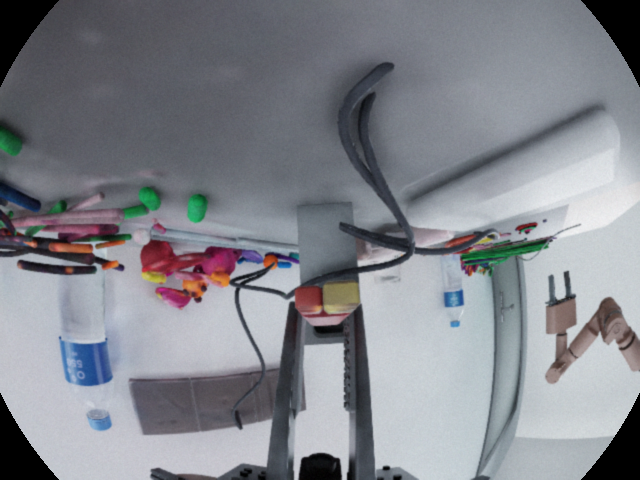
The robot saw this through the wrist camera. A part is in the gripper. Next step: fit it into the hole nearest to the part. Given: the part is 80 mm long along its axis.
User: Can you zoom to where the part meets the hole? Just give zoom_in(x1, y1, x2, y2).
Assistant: zoom_in(280, 270, 390, 380)
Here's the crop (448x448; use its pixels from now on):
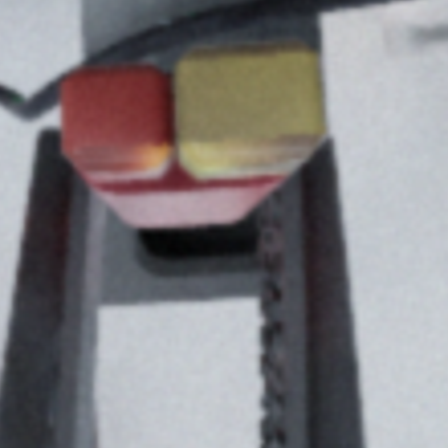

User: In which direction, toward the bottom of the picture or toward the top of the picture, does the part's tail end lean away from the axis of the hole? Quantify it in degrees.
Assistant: up, 11°

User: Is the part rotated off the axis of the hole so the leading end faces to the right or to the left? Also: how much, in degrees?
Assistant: left, 1°

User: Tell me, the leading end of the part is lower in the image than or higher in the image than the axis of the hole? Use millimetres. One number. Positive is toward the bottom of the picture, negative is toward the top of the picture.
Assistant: -6.9

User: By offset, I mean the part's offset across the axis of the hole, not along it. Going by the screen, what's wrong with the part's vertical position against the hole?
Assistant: It's high
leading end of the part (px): (184, 191)
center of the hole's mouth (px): (207, 233)
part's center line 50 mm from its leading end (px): (186, 151)
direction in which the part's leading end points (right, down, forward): [0.02, 0.39, 0.92]

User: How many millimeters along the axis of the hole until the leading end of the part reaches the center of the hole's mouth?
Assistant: Can't tell exactly when looking along the axis: about 0 to 13 mm. A side view would help.
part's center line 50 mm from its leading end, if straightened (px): (180, 243)
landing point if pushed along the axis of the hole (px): (184, 189)
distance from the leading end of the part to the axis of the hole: 7.8 mm
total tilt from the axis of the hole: 11°
